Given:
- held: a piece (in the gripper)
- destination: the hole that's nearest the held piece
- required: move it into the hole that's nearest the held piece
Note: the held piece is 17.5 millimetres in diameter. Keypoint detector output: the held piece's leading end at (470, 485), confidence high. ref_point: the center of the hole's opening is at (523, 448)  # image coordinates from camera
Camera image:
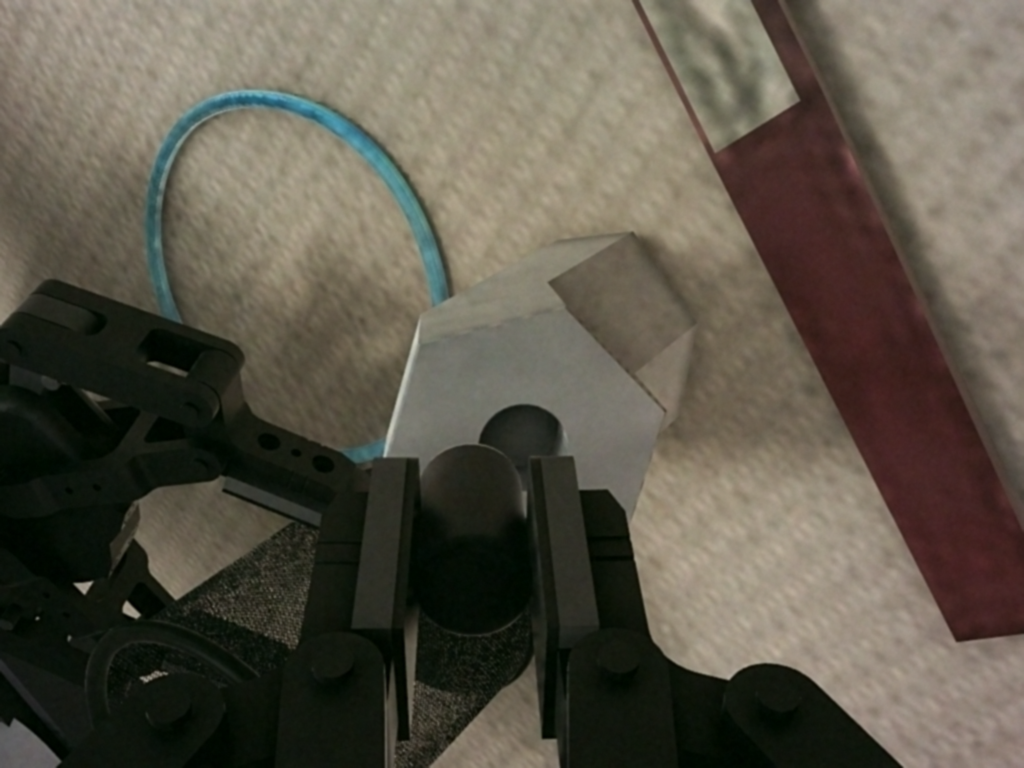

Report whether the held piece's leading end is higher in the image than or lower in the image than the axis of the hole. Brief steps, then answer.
Leading end at (470, 485), hole at (523, 448)
Gap along the axis ≈ 35.5 mm
Pushed straight in, it lands at (465, 434)
Its miss has a component of 14.4 px toward the top of the picture
Scale that way ≈ 4.78 px/mm
Offset = 14.4 / 4.78 = 3.0 mm
Answer: Higher
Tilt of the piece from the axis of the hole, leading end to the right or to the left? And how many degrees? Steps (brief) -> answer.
Leading end at (470, 485)
30 mm back along its center line: (474, 585)
If it were straight, that would be at (475, 544)
The difference has a component of 1.7 px to the left
At about 6.81 px/mm, that's 1.7 / 6.81 = 0.2 mm
Its tail end leans asin(0.2 / 30) = 0° that way
Answer: 0°
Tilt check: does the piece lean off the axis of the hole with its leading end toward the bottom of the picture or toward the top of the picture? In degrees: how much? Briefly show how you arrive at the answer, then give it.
Leading end at (470, 485)
30 mm back along its center line: (474, 585)
If it were straight, that would be at (475, 544)
The difference has a component of 42.3 px toward the bottom of the picture
At about 6.45 px/mm, that's 42.3 / 6.45 = 6.6 mm
Its tail end leans asin(6.6 / 30) = 13° that way, so its leading end points toward the top of the picture
Answer: 13° up
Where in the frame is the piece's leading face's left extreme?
(418, 486)
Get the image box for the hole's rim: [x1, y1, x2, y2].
[478, 404, 568, 491]
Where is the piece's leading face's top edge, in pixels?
(469, 440)
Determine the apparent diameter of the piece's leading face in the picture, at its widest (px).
102
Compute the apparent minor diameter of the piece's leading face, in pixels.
88
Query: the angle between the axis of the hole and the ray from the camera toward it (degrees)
16
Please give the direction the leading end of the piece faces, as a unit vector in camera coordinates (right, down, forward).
[-0.05, -0.41, 0.91]
